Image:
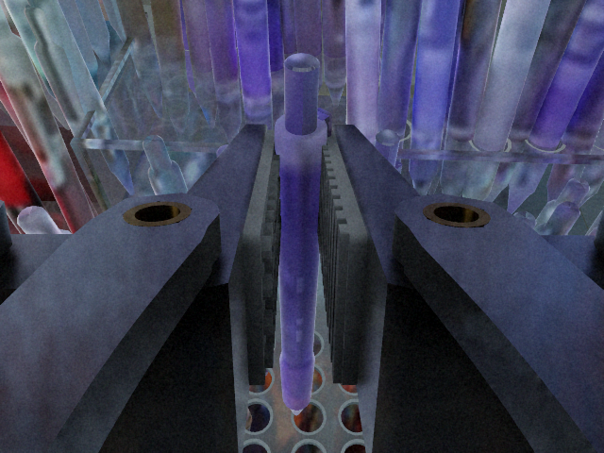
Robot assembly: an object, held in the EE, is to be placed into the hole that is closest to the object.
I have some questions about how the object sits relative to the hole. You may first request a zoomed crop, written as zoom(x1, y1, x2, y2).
zoom(250, 353, 350, 453)
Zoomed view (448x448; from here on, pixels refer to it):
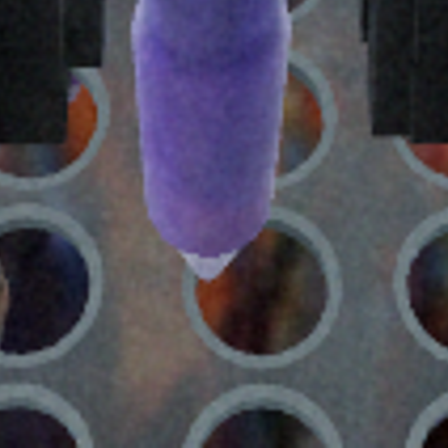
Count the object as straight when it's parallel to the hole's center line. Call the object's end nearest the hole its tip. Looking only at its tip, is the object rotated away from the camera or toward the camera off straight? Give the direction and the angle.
Toward the camera, 5°
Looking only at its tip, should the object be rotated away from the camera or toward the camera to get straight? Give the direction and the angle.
Away from the camera, 5°
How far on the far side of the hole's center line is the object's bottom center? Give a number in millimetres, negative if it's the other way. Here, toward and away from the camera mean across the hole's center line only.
0.7
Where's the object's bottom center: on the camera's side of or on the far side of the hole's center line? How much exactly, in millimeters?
Far side, 0.7 mm
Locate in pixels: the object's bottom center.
(207, 273)
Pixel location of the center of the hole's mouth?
(261, 284)
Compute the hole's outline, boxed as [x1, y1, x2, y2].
[194, 216, 328, 354]
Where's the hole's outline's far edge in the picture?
(261, 216)
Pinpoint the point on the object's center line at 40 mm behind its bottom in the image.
(211, 52)
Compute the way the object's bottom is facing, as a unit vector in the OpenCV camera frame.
[-0.01, 0.69, 0.73]
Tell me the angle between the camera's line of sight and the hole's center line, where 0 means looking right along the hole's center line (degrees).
17 degrees
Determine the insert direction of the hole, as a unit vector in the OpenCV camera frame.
[0.00, 0.63, 0.78]
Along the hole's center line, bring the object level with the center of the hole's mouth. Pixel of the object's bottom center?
(208, 275)
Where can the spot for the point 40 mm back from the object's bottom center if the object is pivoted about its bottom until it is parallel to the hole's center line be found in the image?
(202, 93)
